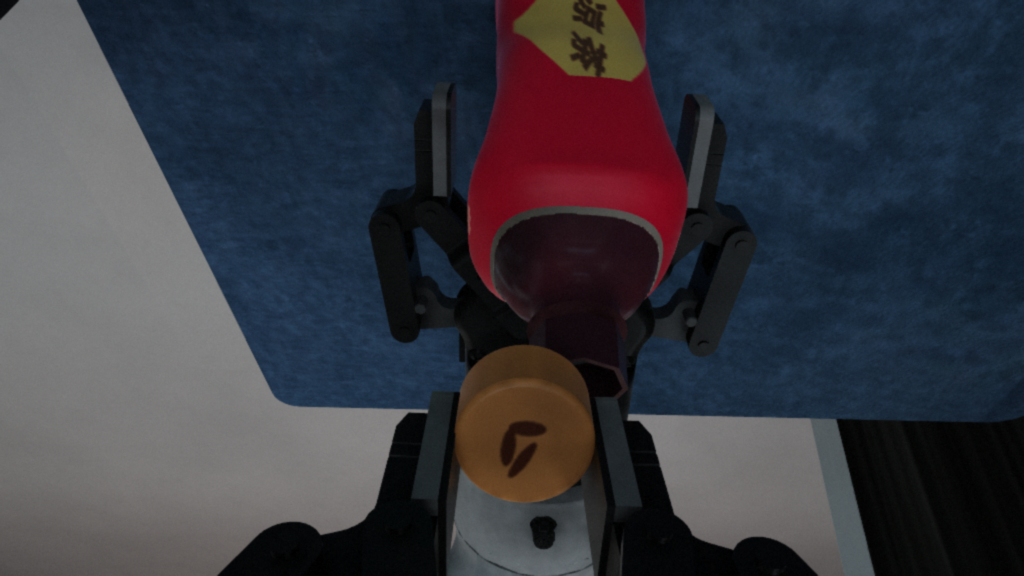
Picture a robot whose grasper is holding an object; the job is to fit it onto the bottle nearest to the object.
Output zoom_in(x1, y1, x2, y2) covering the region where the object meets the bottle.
zoom_in(410, 240, 740, 570)
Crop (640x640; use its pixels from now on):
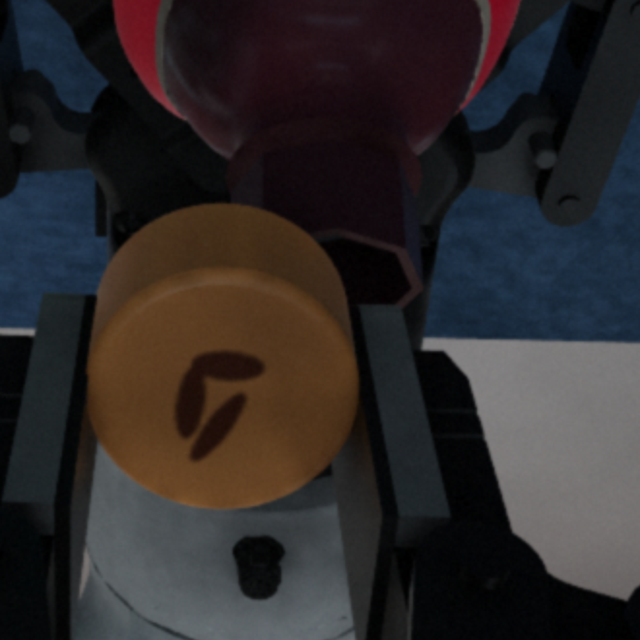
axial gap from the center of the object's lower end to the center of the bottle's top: 0.011 m
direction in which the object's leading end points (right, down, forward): [0.01, -0.32, 0.95]
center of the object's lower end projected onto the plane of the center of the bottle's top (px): [223, 244]
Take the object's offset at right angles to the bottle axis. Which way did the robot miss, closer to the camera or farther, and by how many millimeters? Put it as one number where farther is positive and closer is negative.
-9 mm
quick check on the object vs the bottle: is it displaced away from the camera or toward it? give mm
toward the camera, 9 mm
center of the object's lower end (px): [220, 318]
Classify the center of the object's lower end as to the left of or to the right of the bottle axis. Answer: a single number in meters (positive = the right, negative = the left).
-0.013
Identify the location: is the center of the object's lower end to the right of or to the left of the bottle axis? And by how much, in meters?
left, 0.013 m
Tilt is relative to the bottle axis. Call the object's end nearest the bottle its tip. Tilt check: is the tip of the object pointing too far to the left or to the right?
left
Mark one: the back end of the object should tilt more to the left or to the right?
left
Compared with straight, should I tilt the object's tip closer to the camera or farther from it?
Closer to the camera.
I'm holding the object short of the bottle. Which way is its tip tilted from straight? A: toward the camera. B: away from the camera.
B
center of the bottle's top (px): [326, 284]
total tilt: 31°
